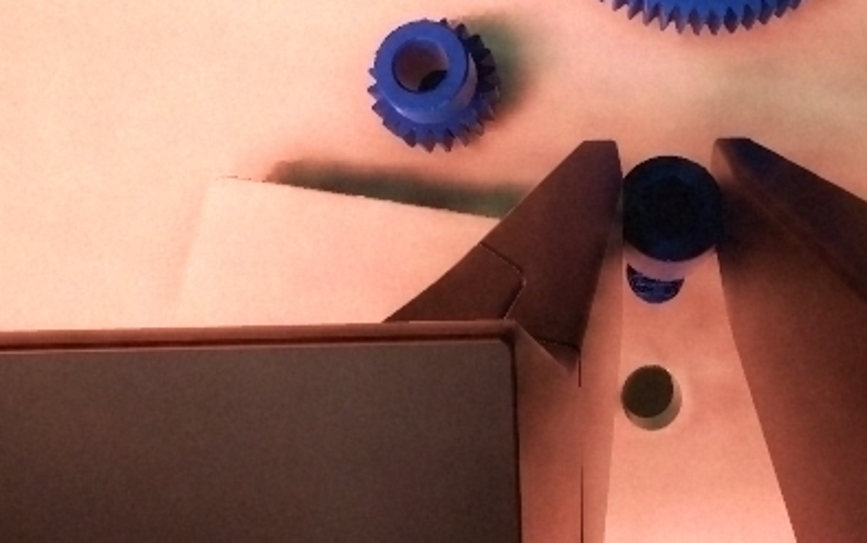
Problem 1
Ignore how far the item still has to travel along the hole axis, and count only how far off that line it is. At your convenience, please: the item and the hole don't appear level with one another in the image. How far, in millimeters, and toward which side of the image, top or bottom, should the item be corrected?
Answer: Toward the bottom, 17.3 mm
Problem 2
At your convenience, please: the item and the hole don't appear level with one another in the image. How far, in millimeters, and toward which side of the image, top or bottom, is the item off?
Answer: Toward the top, 17.3 mm
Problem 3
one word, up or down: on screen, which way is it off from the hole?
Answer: up
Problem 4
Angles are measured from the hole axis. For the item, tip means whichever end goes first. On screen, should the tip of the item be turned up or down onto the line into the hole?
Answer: up
